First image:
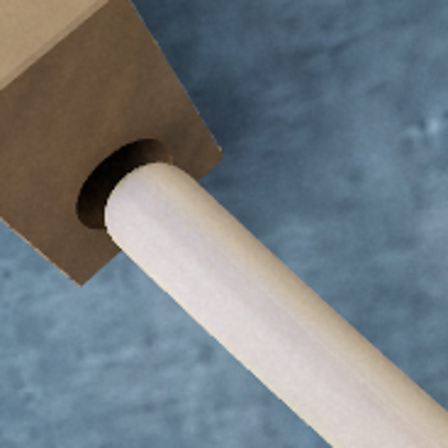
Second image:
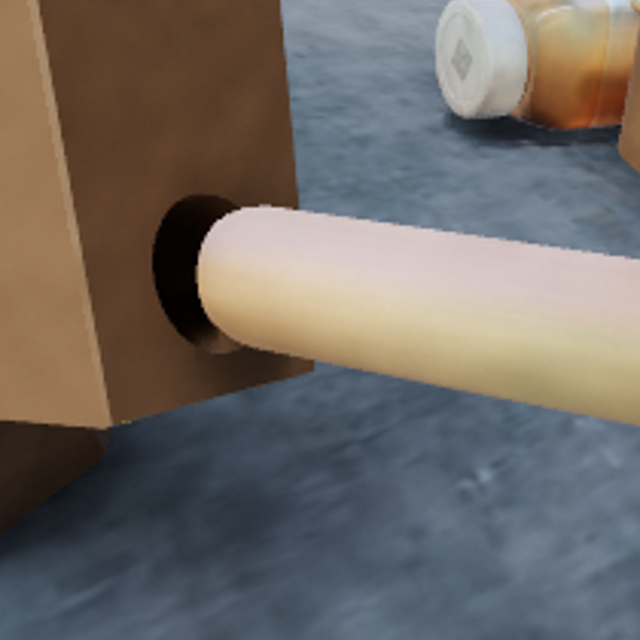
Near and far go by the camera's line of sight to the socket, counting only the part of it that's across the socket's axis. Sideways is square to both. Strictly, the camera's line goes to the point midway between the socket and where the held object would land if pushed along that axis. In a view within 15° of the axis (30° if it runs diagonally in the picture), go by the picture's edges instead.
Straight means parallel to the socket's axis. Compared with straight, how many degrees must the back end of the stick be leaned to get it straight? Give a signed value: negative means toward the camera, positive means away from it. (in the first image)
-8.6°
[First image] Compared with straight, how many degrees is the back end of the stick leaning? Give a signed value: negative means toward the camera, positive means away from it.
+8.6°
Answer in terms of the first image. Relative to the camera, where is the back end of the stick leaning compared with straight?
Away from the camera
